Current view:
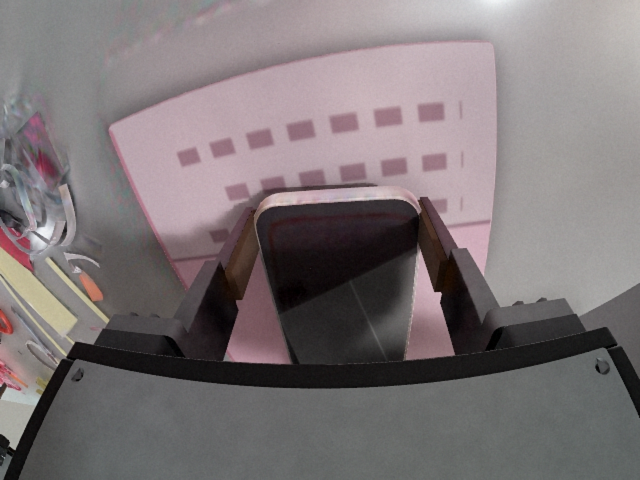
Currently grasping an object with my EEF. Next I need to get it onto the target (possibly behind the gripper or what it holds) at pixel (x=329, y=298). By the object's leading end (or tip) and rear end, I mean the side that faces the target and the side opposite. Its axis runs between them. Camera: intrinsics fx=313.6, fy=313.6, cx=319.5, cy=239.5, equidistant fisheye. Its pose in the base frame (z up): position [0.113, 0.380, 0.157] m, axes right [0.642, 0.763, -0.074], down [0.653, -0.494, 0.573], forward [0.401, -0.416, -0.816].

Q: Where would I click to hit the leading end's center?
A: (345,313)

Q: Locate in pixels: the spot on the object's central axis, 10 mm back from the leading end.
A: (345,326)

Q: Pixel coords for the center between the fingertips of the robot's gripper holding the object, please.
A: (336,217)

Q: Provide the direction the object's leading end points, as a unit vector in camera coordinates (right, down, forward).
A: [0.06, -0.55, 0.83]

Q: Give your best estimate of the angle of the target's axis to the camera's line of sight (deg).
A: 46

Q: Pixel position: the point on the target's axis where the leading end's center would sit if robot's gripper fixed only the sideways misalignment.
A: (327,322)

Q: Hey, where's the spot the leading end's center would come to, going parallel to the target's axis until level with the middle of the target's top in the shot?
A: (345,288)

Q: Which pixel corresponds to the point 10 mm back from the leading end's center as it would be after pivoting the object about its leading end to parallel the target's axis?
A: (345,326)

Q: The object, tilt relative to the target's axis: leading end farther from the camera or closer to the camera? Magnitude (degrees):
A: 2° farther

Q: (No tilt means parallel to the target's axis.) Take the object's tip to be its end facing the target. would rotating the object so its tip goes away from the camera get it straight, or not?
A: no

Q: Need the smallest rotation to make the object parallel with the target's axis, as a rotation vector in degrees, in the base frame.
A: [2, 1, 0]

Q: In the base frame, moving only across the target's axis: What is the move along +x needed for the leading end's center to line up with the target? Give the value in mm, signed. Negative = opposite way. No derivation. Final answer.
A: 0.5

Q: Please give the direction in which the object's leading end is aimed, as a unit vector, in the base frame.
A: [0.02, -0.03, -1.00]

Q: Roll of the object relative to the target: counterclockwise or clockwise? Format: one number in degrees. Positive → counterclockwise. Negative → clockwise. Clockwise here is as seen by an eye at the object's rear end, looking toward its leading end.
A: -5

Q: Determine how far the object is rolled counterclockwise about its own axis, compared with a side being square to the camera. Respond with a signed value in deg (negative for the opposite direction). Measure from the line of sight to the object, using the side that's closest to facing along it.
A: 3

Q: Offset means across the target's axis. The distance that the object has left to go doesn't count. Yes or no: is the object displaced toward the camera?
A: Yes

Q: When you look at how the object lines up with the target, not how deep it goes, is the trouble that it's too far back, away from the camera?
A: No
